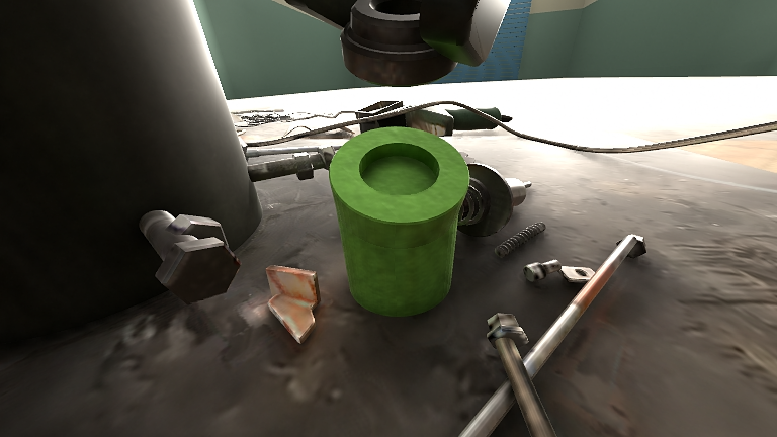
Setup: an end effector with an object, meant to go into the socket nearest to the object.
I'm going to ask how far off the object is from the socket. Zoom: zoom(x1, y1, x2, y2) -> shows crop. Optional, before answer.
zoom(280, 0, 550, 270)
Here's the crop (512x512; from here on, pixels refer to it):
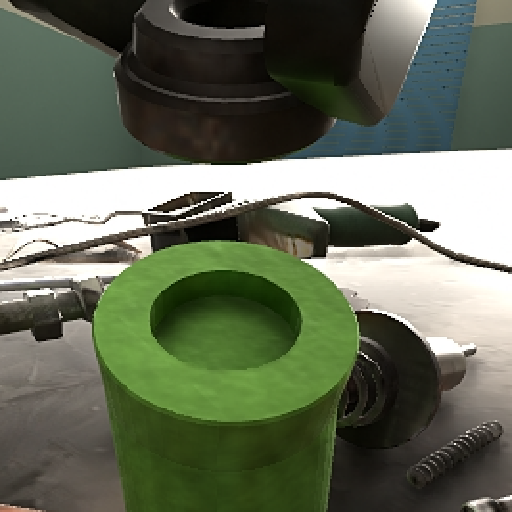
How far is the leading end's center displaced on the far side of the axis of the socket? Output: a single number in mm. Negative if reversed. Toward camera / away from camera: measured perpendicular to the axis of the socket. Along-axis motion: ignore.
+0.7
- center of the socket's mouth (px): (225, 315)
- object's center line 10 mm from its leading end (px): (231, 7)
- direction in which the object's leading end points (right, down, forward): [0.01, 0.56, 0.83]
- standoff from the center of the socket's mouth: 30.8 mm
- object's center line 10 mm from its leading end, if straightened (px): (234, 5)
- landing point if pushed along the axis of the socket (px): (217, 312)
